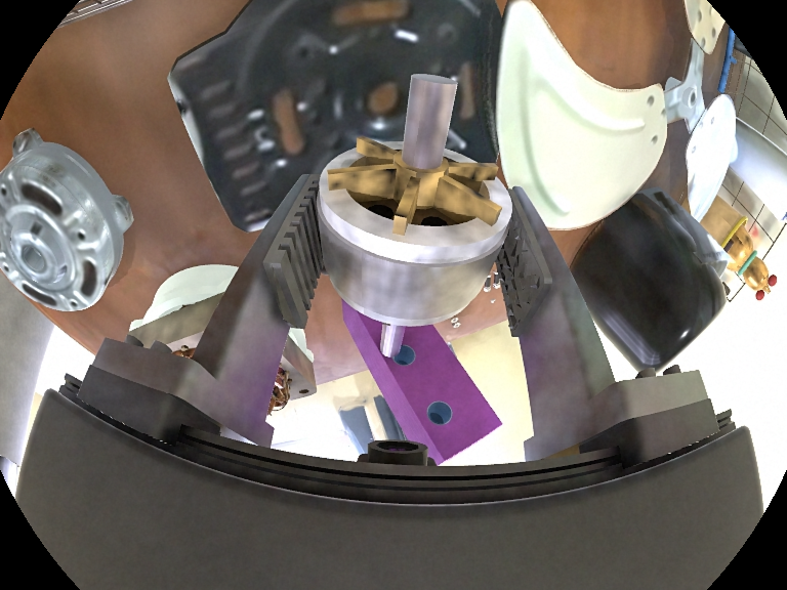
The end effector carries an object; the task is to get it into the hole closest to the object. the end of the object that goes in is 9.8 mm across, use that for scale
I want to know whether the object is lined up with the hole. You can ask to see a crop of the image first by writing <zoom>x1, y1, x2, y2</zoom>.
<zoom>300, 290, 410, 400</zoom>
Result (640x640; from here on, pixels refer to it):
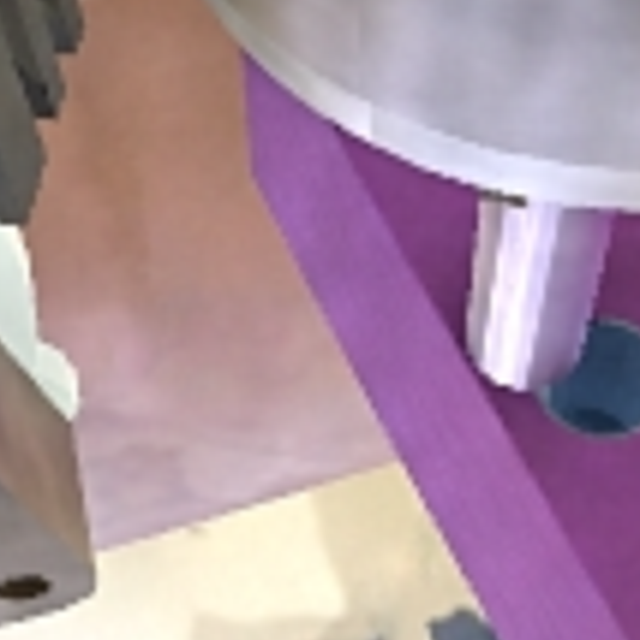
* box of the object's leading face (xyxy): [467, 287, 582, 389]
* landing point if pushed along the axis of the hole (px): (517, 389)
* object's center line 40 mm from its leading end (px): (572, 65)
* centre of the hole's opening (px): (603, 377)
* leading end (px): (525, 337)

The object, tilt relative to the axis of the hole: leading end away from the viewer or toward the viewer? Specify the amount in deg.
away, 4°

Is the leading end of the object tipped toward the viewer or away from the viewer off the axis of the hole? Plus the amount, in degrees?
away, 4°

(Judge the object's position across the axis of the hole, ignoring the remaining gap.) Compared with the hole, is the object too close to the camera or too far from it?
Too close

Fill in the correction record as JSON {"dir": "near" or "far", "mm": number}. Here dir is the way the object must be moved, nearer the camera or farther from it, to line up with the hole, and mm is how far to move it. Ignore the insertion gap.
{"dir": "far", "mm": 2.9}
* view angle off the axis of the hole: 30°
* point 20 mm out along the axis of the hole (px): (631, 257)
